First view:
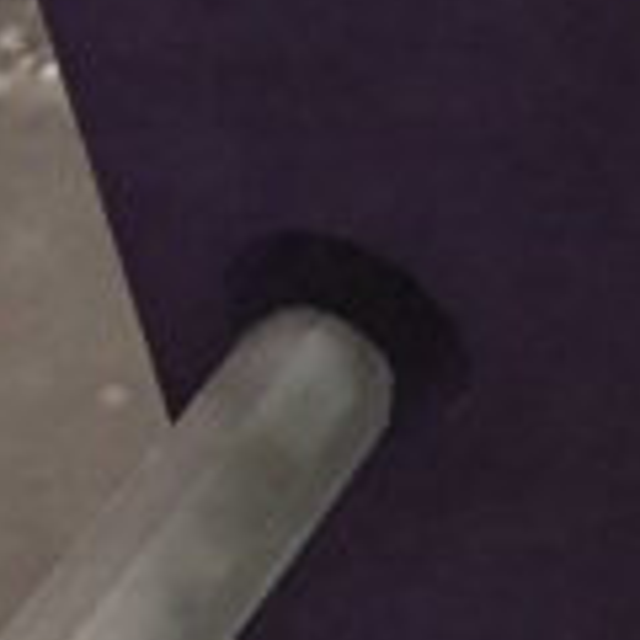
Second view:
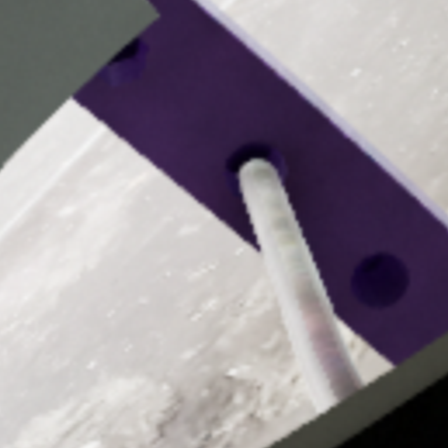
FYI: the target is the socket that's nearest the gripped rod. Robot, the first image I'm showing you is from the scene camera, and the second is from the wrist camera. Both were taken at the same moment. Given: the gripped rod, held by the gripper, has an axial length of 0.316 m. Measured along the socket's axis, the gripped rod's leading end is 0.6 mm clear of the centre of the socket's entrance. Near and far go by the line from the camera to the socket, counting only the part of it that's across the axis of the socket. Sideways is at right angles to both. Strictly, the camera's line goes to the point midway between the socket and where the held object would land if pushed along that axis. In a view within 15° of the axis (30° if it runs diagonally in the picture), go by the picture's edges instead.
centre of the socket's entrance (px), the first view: (344, 338)
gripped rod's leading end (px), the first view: (339, 345)
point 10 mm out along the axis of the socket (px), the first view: (232, 495)
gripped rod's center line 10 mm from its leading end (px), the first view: (221, 509)
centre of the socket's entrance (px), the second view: (255, 172)
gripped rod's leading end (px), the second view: (255, 172)
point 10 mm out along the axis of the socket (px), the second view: (262, 188)
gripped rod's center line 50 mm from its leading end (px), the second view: (301, 282)
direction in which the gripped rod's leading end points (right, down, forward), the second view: [-0.09, -0.49, 0.86]
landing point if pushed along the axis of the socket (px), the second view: (255, 171)
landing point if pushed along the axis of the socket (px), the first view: (346, 336)
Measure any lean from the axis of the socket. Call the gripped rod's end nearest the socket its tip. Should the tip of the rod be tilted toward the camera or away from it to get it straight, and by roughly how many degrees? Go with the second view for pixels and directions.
Away from the camera, 4°
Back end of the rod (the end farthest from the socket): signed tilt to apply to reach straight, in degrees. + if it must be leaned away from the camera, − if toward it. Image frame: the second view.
-4°
